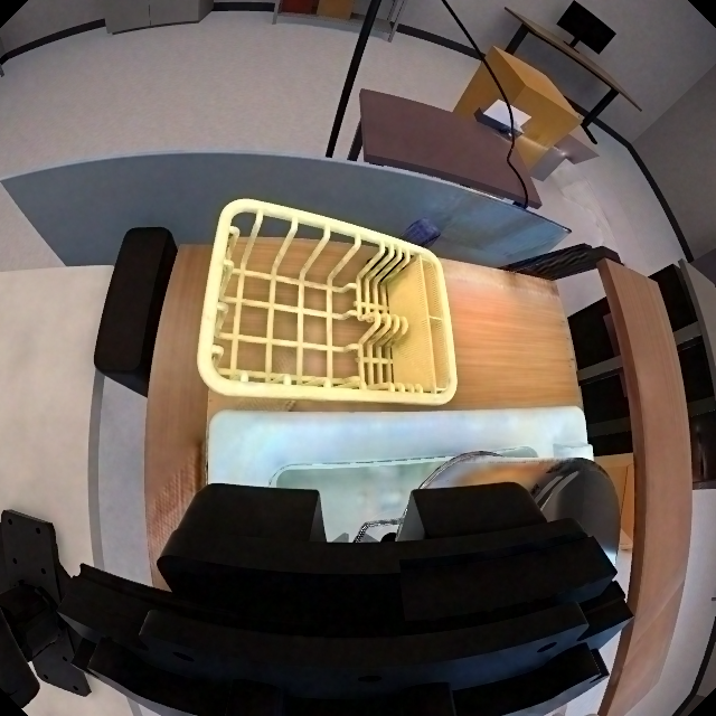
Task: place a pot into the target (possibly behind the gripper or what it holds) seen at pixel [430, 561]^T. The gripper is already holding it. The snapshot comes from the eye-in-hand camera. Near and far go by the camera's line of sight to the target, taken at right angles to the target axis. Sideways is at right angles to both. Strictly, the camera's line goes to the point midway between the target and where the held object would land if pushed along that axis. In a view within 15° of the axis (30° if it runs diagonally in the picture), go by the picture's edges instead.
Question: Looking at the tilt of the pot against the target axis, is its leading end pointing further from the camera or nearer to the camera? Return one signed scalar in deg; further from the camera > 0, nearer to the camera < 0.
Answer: -7
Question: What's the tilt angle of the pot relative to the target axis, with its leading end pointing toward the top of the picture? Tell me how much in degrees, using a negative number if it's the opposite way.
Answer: 0
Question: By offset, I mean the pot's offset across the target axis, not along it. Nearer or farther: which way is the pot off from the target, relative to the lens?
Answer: Farther
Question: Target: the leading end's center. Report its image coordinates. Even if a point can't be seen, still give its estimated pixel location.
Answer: [473, 538]
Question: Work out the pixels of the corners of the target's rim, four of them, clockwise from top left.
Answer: [265, 461], [540, 443], [538, 609], [280, 671]
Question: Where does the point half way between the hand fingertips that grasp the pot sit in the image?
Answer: [353, 540]
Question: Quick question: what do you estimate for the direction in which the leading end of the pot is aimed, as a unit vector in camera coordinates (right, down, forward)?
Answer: [-0.35, 0.21, 0.91]
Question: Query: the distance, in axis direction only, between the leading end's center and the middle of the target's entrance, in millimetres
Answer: 17.0
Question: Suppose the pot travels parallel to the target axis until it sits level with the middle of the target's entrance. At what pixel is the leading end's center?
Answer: [456, 532]
